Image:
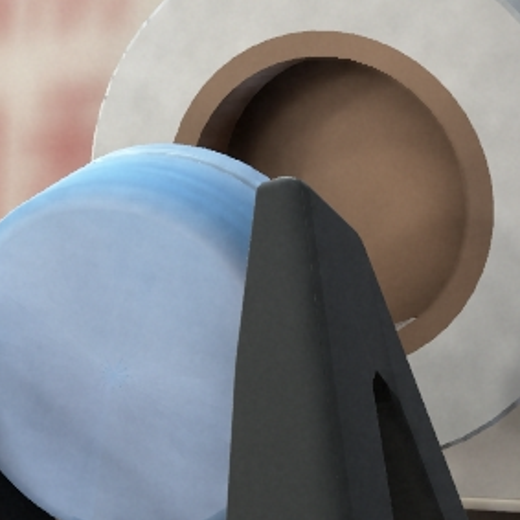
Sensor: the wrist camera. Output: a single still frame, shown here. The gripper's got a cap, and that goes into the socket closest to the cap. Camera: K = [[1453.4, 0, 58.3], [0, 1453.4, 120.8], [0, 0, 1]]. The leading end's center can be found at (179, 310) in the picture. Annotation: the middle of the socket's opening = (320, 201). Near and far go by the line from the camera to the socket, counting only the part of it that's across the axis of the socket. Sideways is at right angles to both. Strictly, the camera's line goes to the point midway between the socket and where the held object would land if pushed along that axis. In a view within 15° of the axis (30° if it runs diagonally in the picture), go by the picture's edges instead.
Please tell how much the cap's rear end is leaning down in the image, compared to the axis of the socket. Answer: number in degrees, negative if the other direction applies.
9

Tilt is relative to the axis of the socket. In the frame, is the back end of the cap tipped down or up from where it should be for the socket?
down

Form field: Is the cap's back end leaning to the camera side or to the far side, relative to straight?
The back end leans 3° to the camera side.

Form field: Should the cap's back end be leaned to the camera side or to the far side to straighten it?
The back end should be leaned 3° to the far side.

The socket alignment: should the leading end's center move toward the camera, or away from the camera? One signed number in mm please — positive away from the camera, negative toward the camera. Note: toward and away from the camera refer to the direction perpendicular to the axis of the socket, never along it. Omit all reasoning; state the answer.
-2.5

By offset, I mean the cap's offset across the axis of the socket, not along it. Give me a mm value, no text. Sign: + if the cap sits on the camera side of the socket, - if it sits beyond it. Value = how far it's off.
-2.5

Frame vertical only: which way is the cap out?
Toward the bottom

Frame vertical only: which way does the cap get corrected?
Toward the top
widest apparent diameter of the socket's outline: 294 px
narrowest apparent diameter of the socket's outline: 272 px
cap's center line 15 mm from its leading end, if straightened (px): (97, 348)
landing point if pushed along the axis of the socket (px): (317, 248)
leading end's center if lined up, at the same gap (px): (182, 254)
